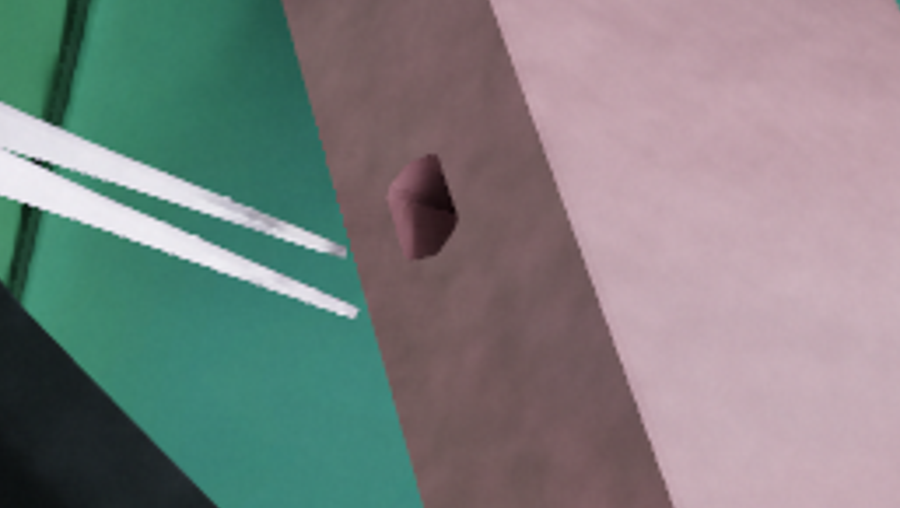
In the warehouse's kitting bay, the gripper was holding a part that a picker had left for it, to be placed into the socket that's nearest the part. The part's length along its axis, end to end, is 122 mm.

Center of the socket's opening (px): (421, 208)
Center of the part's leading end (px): (348, 281)
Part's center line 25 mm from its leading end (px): (49, 167)
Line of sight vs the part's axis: 55°
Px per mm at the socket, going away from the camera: 9.3
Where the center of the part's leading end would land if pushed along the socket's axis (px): (422, 298)
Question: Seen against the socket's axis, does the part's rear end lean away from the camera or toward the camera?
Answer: Away
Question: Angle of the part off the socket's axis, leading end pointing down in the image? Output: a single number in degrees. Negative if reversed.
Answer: 7
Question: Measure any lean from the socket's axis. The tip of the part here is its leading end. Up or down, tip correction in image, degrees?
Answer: Up 7°
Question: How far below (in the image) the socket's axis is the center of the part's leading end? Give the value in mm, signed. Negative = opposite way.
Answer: 6.4
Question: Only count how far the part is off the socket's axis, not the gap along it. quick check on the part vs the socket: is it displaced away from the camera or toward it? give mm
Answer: toward the camera, 1.7 mm
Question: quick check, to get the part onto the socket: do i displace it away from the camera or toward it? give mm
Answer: away from the camera, 1.7 mm
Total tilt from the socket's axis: 8°
